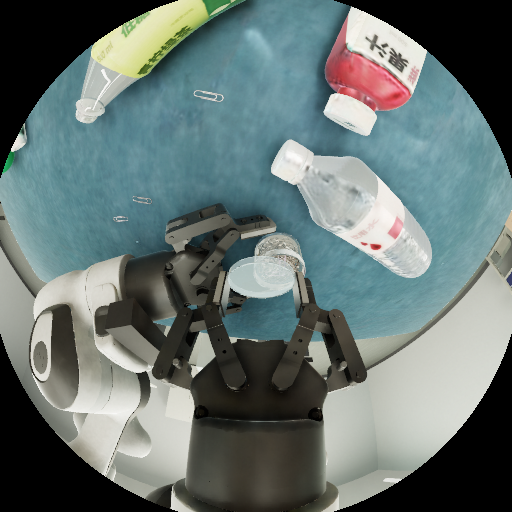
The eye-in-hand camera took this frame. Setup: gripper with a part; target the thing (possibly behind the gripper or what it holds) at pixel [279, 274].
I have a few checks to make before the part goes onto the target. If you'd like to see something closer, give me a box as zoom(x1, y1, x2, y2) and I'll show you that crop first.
zoom(170, 150, 350, 330)
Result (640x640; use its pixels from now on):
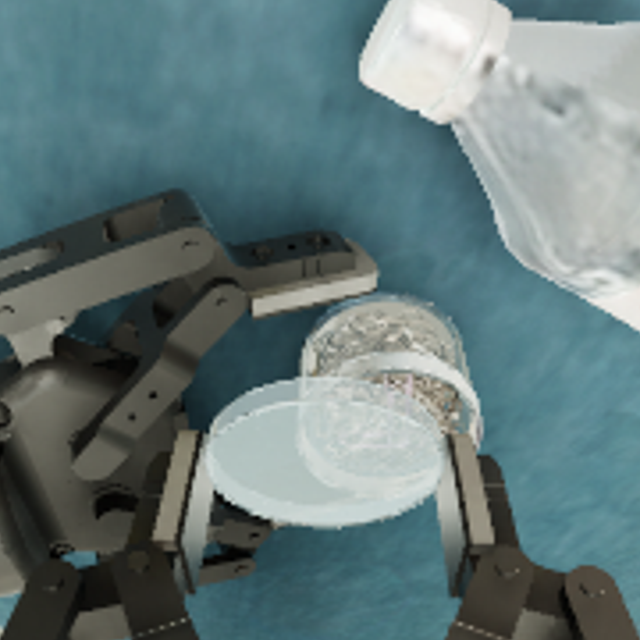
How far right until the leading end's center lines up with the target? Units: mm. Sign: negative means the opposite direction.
18.5
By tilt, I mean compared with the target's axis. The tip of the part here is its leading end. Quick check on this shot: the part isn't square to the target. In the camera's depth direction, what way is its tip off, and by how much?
Toward the camera, 10°
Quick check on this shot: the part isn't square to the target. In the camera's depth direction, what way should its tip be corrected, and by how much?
Away from the camera, 10°
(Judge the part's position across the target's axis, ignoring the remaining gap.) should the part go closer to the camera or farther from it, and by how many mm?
farther from the camera, 20.1 mm
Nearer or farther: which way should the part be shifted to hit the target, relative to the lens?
Farther
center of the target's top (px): (390, 441)
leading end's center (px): (325, 451)
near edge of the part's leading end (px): (315, 376)
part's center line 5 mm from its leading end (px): (325, 467)
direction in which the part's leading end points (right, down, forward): [0.03, -0.77, 0.64]
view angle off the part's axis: 57°
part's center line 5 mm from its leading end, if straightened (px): (325, 465)
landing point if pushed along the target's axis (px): (325, 395)
